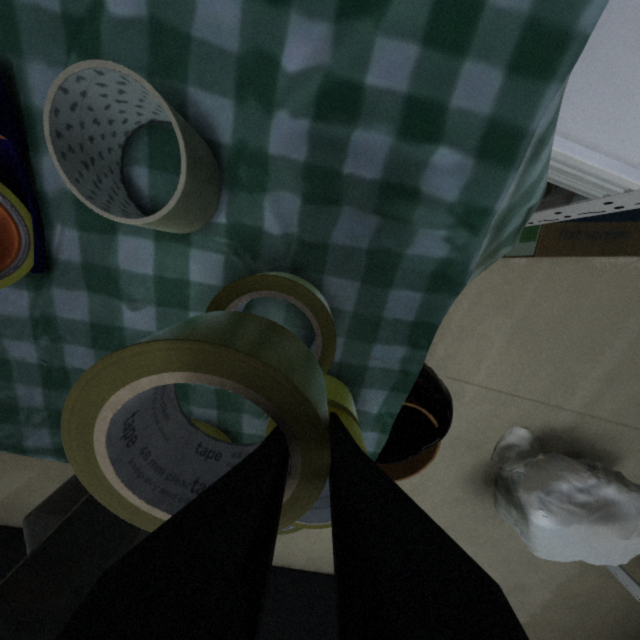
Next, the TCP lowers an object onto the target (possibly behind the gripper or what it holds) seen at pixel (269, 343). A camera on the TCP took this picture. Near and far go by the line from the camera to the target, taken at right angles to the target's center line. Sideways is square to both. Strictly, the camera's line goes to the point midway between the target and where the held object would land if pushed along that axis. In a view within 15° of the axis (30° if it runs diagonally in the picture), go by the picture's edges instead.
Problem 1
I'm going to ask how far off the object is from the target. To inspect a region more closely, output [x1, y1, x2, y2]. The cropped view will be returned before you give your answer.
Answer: [110, 190, 410, 490]
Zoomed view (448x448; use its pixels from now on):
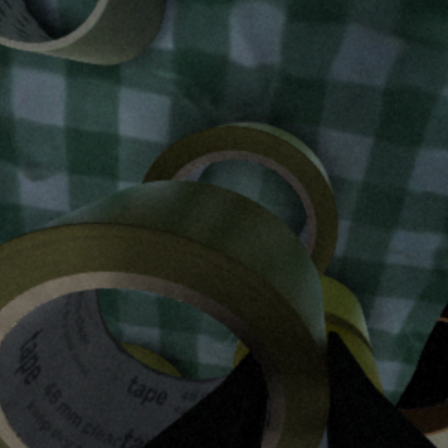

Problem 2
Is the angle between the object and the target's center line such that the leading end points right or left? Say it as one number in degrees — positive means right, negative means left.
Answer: 0

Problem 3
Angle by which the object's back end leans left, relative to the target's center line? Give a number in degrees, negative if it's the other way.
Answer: 0

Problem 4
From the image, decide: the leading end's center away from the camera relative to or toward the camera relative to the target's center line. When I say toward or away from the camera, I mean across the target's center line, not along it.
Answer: Away

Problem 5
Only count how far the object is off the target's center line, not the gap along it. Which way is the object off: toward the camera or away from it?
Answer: Away from the camera, 19 mm.

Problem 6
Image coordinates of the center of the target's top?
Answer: [238, 228]

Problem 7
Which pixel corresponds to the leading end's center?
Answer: [192, 306]

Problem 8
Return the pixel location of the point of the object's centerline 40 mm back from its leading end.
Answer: [141, 394]

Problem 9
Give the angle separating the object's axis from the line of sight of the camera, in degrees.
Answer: 41 degrees

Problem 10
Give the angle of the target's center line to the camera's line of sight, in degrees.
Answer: 26 degrees

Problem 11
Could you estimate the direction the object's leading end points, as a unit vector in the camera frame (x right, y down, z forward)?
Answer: [-0.01, -0.28, 0.96]

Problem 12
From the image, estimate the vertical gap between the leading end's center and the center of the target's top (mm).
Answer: 45 mm

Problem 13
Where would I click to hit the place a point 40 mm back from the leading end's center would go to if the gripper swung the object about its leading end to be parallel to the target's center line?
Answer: [140, 393]

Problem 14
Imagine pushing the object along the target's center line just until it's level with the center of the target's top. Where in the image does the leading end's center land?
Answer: [222, 255]

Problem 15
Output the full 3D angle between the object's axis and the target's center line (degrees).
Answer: 0 degrees
